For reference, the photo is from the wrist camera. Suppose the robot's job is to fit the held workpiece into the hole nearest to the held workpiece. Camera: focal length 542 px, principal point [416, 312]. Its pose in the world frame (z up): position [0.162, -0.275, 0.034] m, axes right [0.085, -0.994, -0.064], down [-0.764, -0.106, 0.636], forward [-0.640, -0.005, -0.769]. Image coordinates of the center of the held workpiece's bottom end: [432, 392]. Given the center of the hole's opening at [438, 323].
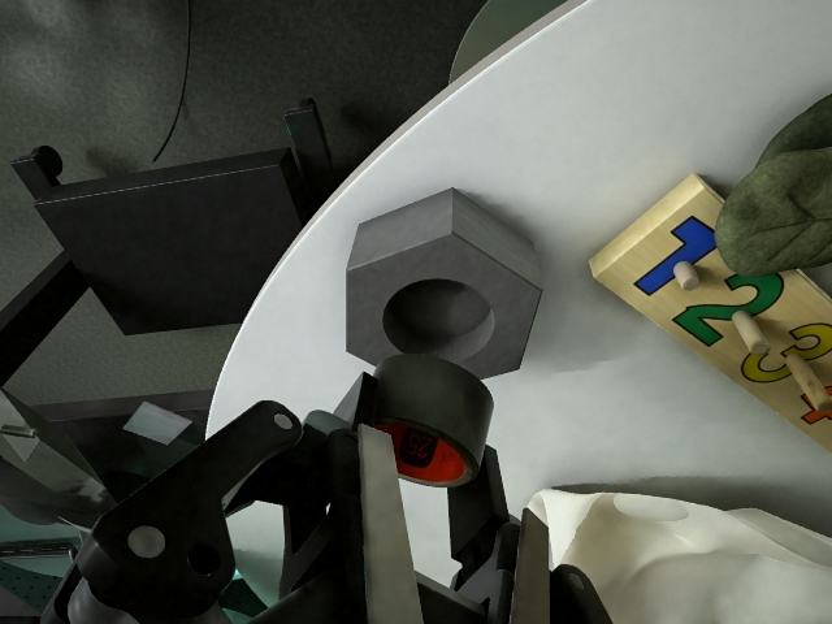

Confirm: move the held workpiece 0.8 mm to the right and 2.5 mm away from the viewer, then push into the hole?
Not yet. That move goes the wrong way. Tilt the held workpiece's rear end 13.1 degrees to the right and 9.3 degrees toward the viewer, pivoting on its leading end. Move the held workpiece 0.8 mm to the right and 2.5 mm toward the viewer. Then slide it straight in.
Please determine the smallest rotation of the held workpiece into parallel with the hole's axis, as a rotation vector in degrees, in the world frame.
[12, 10, 0]
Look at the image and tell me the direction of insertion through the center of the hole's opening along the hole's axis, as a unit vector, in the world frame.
[0.00, 0.00, -1.00]
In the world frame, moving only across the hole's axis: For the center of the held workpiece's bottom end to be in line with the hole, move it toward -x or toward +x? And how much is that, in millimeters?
2.5 mm +x
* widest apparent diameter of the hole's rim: 112 px
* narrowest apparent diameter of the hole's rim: 84 px
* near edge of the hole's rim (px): [440, 278]
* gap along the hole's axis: 35.9 mm
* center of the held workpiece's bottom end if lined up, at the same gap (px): [434, 387]
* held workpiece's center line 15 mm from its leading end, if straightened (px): [430, 424]
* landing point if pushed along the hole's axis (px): [436, 328]
